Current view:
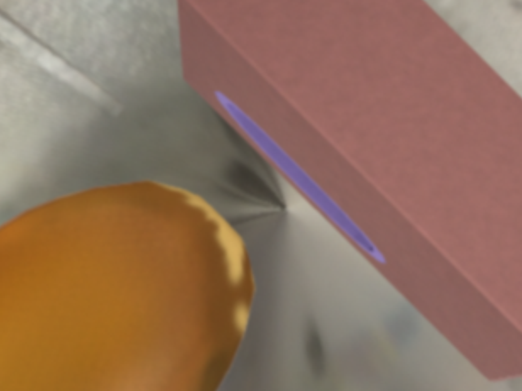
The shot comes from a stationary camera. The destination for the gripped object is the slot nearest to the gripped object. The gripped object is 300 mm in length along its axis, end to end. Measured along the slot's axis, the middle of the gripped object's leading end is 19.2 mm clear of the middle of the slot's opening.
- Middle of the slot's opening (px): (300, 178)
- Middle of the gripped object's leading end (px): (220, 218)
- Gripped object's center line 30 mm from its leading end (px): (83, 335)
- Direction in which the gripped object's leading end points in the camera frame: [0.66, -0.66, 0.37]
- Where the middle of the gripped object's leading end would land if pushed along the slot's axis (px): (296, 152)
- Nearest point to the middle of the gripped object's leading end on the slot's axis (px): (229, 241)

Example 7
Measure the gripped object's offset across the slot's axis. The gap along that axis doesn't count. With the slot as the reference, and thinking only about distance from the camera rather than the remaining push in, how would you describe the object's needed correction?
Further from the camera

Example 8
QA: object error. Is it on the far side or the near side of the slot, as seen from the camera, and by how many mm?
Near side, 8.7 mm

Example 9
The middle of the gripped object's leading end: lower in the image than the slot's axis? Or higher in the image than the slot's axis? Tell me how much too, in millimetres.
Higher, 4.3 mm

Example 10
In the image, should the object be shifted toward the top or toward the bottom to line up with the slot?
Toward the bottom

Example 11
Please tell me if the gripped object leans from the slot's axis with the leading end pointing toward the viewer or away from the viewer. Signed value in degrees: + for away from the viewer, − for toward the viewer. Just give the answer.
-1

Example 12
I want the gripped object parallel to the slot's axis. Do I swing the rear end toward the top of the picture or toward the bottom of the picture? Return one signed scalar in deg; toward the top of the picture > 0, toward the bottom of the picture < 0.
0
